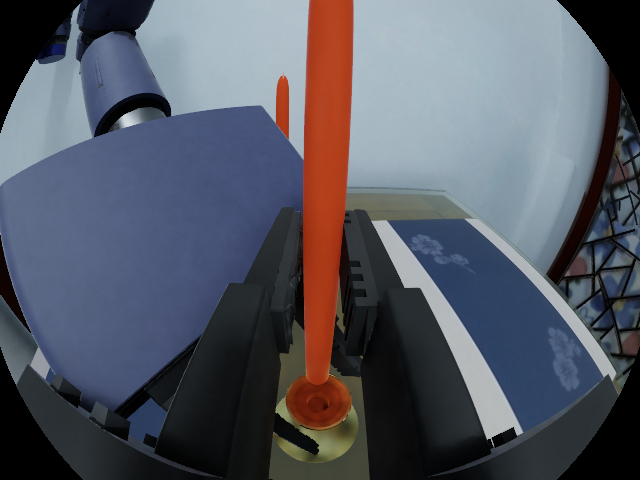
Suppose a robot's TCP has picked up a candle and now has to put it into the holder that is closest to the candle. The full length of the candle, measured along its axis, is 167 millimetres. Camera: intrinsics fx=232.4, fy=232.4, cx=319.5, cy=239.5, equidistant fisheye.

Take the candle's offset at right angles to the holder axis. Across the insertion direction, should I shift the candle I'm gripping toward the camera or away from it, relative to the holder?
I should shift it toward the camera.

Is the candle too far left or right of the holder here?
left

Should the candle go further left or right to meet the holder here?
right

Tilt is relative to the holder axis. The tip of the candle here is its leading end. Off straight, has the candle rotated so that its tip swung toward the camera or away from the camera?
Toward the camera

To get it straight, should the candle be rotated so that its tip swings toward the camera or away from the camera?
Away from the camera
